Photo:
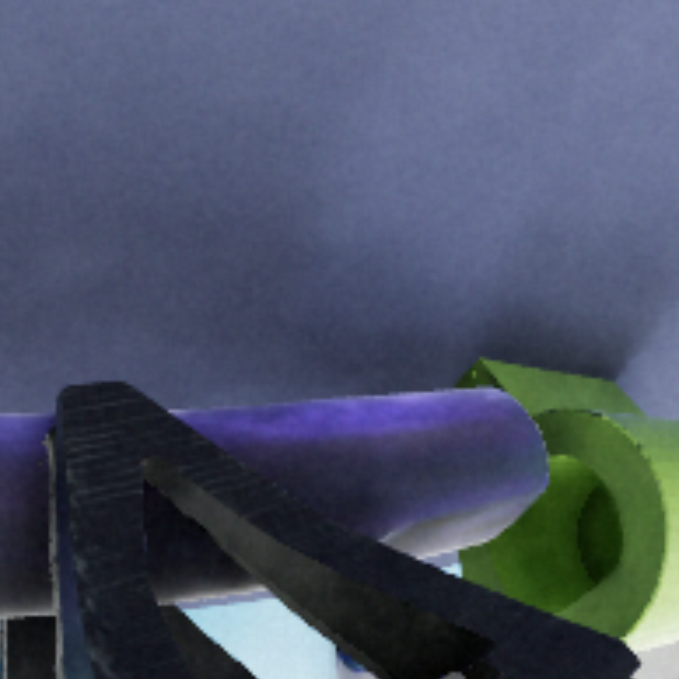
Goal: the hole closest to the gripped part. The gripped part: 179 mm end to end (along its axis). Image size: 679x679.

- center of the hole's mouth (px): x=552, y=539
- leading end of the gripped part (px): x=490, y=464
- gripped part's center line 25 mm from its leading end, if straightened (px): x=405, y=458
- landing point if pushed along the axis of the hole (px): x=503, y=465
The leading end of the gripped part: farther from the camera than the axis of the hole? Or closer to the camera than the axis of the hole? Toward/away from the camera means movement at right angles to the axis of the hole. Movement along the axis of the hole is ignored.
farther
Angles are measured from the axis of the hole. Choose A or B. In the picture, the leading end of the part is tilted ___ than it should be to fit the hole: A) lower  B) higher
B
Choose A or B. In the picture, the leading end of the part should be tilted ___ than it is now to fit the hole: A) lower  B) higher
A
